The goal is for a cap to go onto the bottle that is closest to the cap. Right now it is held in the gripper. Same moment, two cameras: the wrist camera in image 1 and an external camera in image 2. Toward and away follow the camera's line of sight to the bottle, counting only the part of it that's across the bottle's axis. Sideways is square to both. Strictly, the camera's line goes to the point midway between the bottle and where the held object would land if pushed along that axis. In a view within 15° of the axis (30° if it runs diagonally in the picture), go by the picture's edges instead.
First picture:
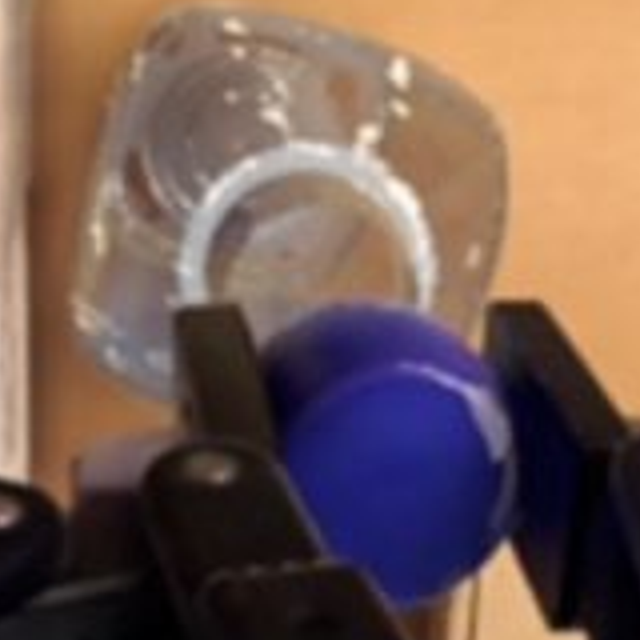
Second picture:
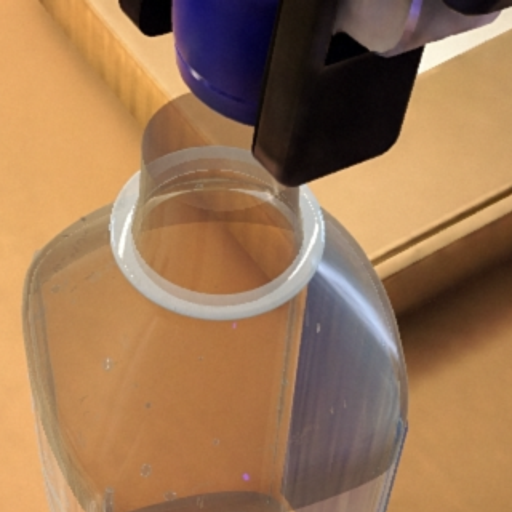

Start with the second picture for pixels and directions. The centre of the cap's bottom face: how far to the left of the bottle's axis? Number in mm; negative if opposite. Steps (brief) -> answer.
Leading end at (278, 63), bottle at (221, 147)
Gap along the axis ≈ 7.5 mm
Pushed straight on, it lands at (275, 100)
Its miss has a component of 50.5 px to the right
Scale that way ≈ 6.89 px/mm
Offset = 50.5 / 6.89 = 7.3 mm
Answer: -7.3

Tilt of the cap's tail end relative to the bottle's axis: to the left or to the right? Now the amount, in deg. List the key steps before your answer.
Leading end at (278, 63)
10 mm back along its center line: (284, 5)
If it were straight, that would be at (283, 10)
The difference has a component of 0.7 px to the right
At about 7.3 px/mm, that's 0.7 / 7.3 = 0.1 mm
Its tail end leans asin(0.1 / 10) = 1° that way, so its leading end points to the left
Answer: 1 degree right

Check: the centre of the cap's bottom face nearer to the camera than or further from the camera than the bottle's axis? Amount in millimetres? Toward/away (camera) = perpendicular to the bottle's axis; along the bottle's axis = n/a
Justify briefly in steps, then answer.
The second picture: leading end at (278, 63), bottle at (221, 147)
The first picture: leading end at (356, 418), bottle at (322, 304)
Let g be the gap along the axis, d the offset away from the second picture's camera, and s the offset to the right in the second picture
s ≈ 7.3 mm
In the second picture it looks 12.2 mm out along the axis: 0.67 g + 0.75 d - 0.02 s = 12.2
In the first picture it looks 13.4 mm out along the axis: 0.23 g + 0.87 d + 0.43 s = 13.4
Solving: g = 7.4 mm, d = 9.8 mm
Answer: 9.8 mm further
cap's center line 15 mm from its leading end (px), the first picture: (384, 468)
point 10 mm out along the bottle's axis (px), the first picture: (332, 323)
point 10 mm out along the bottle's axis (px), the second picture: (223, 98)
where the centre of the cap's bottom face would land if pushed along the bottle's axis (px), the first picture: (348, 400)
